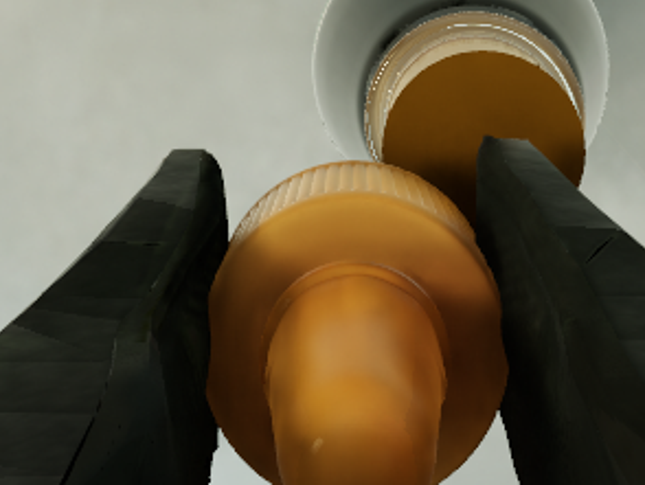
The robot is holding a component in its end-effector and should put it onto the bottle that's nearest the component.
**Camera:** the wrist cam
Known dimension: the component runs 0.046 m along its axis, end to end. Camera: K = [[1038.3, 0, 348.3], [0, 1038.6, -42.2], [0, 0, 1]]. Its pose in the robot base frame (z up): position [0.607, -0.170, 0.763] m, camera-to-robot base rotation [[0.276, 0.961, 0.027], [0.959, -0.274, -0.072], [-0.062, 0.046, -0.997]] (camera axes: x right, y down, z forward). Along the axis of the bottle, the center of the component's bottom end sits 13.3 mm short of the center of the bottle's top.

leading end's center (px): (353, 297)
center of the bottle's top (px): (483, 151)
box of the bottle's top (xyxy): [382, 51, 584, 250]
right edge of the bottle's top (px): (586, 149)
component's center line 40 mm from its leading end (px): (356, 443)
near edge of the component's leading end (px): (349, 159)
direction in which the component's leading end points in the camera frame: [0.00, 0.05, 1.00]
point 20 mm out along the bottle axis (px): (495, 195)
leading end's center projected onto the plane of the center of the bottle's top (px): (359, 258)
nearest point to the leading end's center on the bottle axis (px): (491, 178)

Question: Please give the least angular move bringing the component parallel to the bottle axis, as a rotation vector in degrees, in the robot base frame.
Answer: [5, 4, 0]

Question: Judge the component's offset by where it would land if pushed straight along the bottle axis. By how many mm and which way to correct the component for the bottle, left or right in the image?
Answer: 15.7 mm right

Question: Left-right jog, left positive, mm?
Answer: -15.7 mm

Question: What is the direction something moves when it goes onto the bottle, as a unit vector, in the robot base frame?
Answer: [0.00, 0.00, -1.00]

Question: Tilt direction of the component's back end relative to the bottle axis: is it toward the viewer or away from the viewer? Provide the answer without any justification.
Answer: toward

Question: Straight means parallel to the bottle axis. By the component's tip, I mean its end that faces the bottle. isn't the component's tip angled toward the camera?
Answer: no

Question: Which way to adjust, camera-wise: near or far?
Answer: Near.

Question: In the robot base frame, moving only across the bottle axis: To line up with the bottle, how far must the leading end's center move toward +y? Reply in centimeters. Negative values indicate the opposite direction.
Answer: 1.86

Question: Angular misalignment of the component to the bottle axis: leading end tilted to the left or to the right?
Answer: left
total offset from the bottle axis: 2.06 cm
